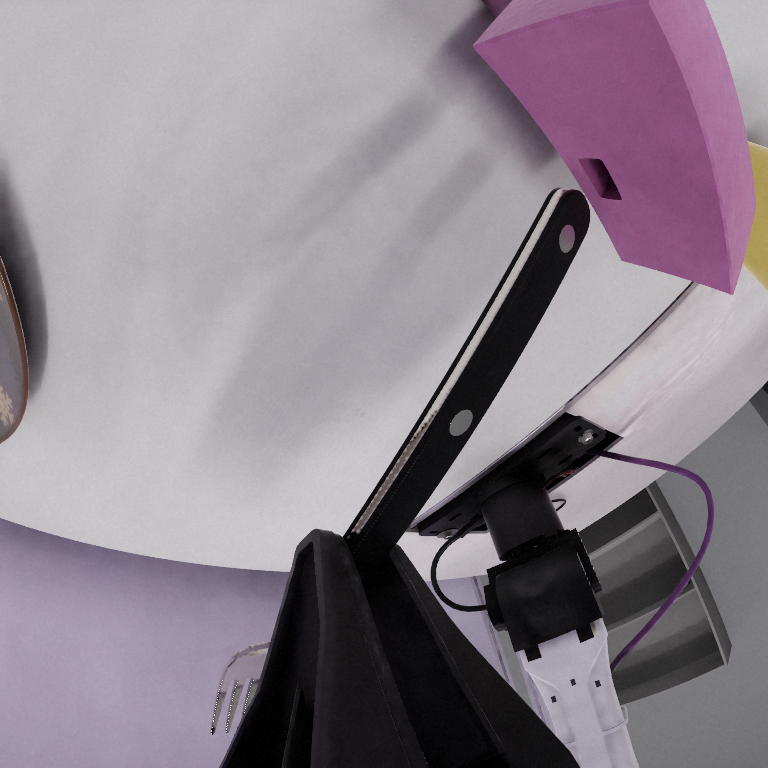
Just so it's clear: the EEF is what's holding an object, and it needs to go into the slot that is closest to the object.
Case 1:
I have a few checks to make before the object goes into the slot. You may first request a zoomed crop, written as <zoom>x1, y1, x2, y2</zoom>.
<zoom>430, 80, 750, 400</zoom>
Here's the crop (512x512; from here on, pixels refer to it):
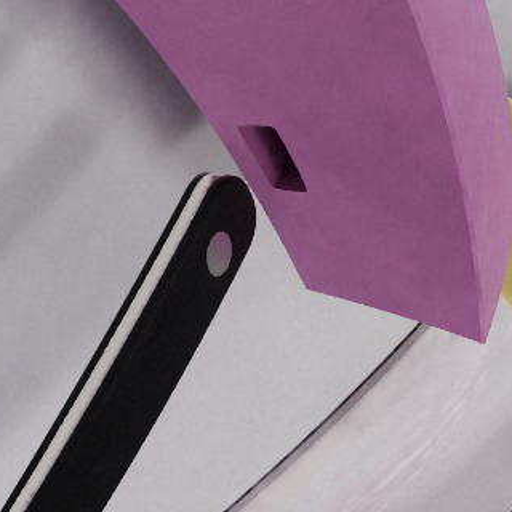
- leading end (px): [236, 184]
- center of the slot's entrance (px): [273, 159]
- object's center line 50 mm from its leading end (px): [70, 482]
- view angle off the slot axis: 54°
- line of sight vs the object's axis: 59°
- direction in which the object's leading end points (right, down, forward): [0.51, -0.85, -0.14]
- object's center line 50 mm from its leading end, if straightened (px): [70, 482]
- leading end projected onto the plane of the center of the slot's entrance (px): [259, 137]
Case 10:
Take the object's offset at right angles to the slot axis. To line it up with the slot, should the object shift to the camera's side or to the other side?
the other side
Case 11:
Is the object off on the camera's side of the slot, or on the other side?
the camera's side
